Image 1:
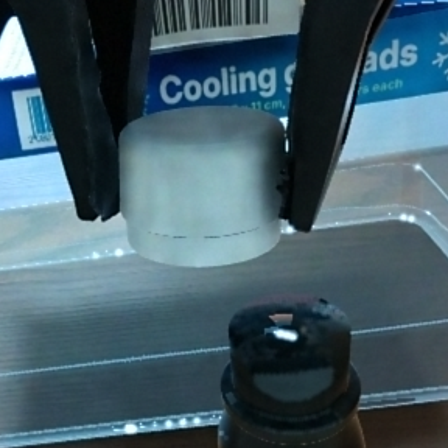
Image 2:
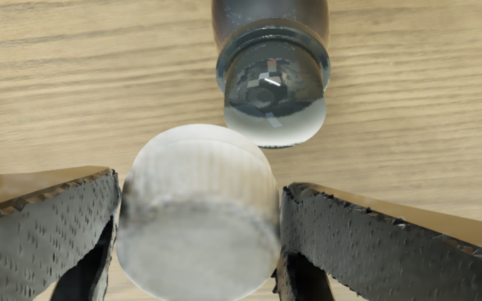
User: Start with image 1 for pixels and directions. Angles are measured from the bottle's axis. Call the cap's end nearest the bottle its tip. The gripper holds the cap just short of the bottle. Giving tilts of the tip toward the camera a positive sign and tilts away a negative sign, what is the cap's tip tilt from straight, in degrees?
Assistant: +9°
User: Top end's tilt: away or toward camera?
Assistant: away
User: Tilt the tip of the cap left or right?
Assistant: Right
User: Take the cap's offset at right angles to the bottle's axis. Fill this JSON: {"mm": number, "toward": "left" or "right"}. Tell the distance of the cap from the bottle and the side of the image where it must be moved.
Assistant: {"mm": 15.5, "toward": "right"}
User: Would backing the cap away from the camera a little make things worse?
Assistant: Yes
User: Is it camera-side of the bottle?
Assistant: No.
